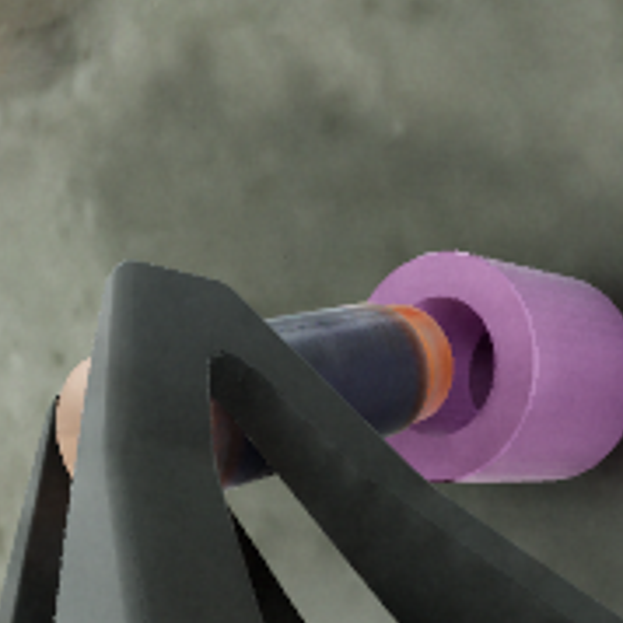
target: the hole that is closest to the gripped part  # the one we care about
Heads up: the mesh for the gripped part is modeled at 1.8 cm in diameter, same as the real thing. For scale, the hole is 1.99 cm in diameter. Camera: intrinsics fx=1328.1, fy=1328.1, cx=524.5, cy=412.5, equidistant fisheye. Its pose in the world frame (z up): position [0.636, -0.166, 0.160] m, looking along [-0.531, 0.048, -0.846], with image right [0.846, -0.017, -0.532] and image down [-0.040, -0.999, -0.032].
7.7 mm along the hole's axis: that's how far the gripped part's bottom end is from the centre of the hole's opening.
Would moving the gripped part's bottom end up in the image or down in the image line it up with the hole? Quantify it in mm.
Up, 0.1 mm

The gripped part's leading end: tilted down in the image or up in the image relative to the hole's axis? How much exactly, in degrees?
Up, 10°

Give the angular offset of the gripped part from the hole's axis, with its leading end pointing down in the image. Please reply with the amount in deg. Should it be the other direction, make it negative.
-10

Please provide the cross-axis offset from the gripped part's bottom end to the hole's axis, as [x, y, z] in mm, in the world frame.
[0.2, 0.1, 0.0]

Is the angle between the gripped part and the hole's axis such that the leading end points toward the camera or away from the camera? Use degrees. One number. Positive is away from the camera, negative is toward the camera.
+7

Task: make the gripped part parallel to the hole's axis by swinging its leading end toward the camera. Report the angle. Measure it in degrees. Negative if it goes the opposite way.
+7

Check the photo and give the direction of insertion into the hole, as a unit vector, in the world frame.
[0.00, 0.00, -1.00]

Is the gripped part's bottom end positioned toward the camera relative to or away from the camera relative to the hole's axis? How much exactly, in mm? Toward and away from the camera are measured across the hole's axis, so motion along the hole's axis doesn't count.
Away, 0.1 mm
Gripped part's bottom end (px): (402, 363)
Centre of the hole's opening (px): (436, 366)
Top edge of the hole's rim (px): (443, 296)
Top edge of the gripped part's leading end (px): (403, 303)
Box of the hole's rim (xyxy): [381, 296, 494, 436]
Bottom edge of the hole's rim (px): (429, 436)
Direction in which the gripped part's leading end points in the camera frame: [0.44, -0.16, 0.88]
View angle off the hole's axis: 36°
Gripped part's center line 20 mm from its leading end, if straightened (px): (305, 353)
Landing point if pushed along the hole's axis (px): (435, 366)
